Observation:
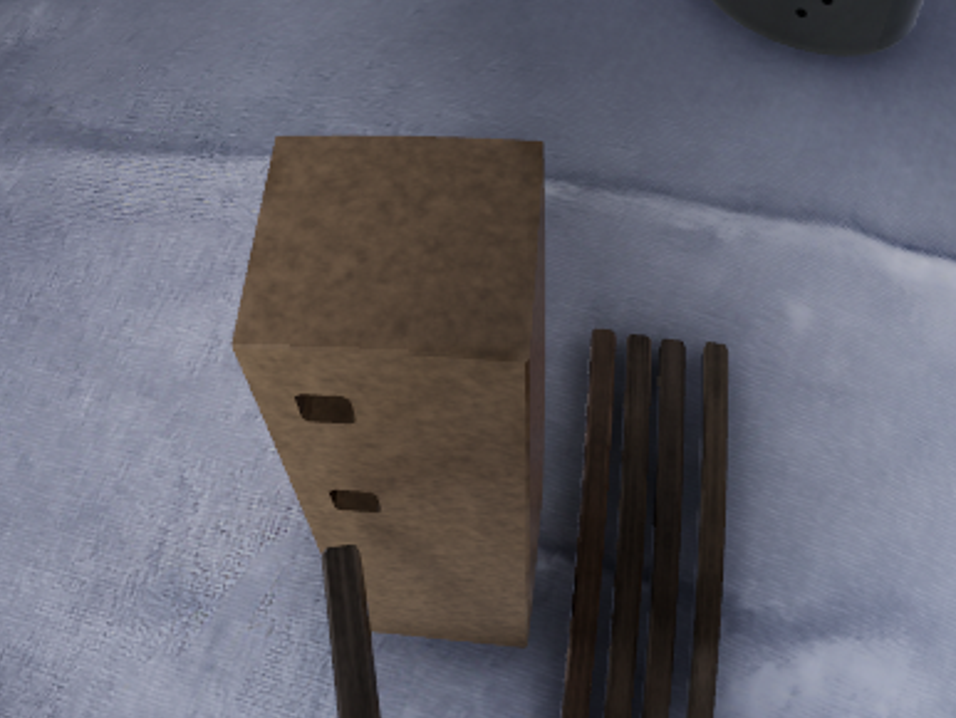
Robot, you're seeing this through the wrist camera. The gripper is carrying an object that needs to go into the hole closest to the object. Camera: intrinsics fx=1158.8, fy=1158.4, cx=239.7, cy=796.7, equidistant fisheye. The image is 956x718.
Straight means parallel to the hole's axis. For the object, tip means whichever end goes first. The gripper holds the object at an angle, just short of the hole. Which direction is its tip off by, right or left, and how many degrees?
Left, 12.2 degrees

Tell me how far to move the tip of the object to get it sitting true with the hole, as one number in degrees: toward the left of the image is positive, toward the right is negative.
-12.2°

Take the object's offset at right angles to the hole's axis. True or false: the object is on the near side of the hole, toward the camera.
True

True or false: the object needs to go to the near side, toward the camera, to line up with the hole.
False

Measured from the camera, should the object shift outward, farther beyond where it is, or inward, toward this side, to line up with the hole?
Outward

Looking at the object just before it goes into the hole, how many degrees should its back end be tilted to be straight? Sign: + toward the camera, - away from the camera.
-17.5°

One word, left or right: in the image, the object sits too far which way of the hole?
left

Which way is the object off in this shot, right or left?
It's off to the left.

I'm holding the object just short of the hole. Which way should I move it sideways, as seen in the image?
Right.
